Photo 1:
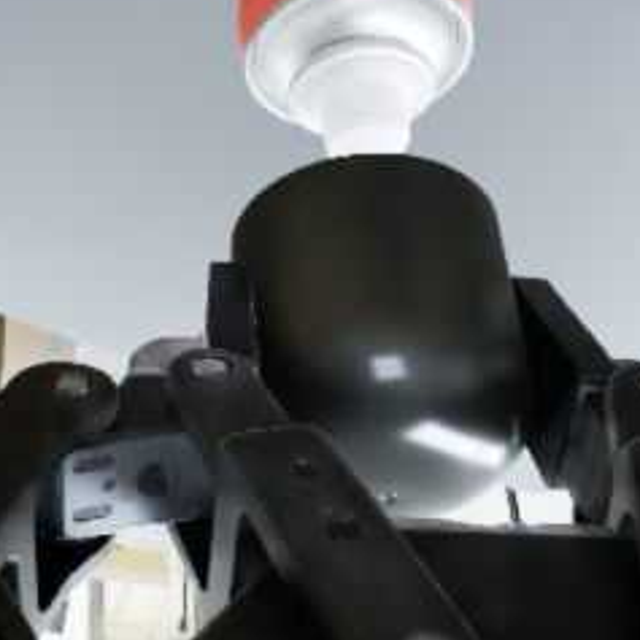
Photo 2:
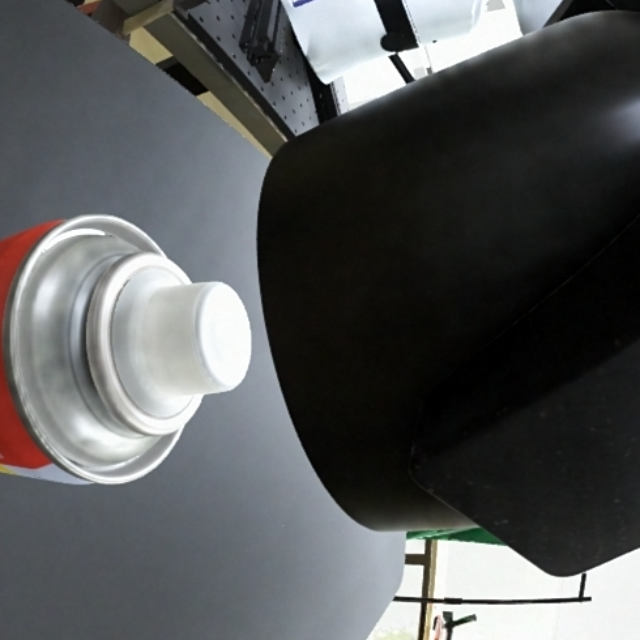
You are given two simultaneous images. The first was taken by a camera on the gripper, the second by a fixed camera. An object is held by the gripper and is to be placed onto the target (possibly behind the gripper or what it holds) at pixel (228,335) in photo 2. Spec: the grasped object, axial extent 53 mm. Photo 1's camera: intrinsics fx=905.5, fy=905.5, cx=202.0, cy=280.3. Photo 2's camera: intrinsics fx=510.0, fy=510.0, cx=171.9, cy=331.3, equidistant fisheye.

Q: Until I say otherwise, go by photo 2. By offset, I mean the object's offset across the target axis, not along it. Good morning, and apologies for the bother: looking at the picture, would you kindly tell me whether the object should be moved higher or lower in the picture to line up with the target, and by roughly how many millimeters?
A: Higher, by 1 mm
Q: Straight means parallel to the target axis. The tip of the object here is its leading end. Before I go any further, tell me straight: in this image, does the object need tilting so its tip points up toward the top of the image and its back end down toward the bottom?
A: Yes
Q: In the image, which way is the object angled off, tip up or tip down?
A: Tip down
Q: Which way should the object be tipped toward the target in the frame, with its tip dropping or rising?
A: rising
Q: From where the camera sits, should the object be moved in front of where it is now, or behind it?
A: behind
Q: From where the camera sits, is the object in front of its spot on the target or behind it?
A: in front
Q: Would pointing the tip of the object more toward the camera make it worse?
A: No
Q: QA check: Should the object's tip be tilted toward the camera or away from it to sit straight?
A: The tip should be tilted 10° toward the camera.
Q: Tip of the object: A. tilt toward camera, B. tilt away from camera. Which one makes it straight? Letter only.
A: A
